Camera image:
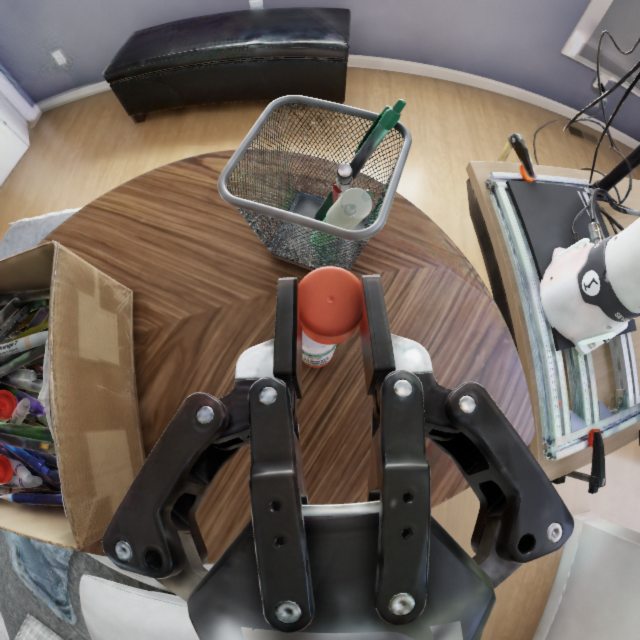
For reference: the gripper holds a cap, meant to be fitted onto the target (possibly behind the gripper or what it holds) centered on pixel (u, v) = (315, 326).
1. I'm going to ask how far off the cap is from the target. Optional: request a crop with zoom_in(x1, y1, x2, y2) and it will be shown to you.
zoom_in(280, 260, 390, 370)
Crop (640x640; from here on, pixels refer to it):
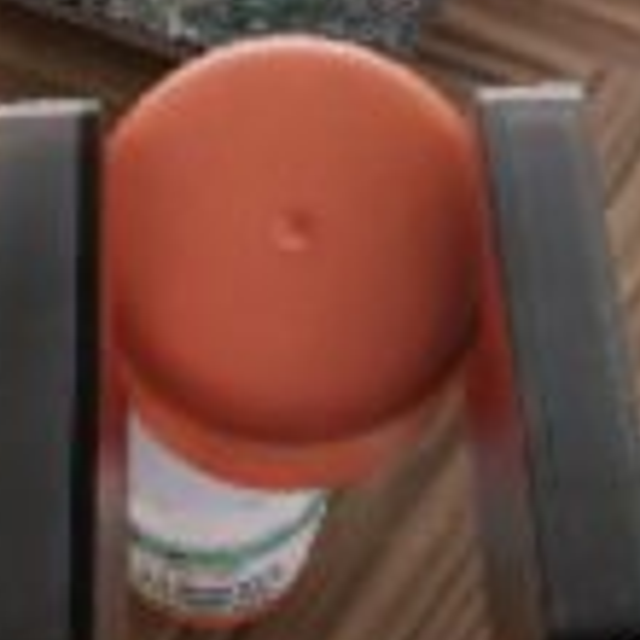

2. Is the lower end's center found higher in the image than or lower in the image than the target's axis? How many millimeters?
lower, 0.9 mm

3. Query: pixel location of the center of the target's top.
(207,384)

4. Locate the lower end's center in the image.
(286,310)

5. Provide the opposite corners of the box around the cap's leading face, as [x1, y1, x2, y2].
[101, 135, 469, 493]

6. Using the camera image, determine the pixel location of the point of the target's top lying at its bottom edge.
(206,519)

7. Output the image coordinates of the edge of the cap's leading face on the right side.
(469,310)

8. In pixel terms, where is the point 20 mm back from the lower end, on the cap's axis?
(293,235)

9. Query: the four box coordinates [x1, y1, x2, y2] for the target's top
[72, 254, 341, 518]

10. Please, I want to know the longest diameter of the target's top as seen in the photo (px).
272 px

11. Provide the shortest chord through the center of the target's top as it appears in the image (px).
263 px

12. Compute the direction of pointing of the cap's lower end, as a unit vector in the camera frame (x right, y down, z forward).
[0.00, 0.21, 0.98]

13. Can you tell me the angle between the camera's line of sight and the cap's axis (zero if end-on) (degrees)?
13°

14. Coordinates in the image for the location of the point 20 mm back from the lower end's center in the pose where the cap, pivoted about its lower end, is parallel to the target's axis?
(296,230)

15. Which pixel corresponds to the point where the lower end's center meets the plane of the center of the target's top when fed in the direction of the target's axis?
(274,394)
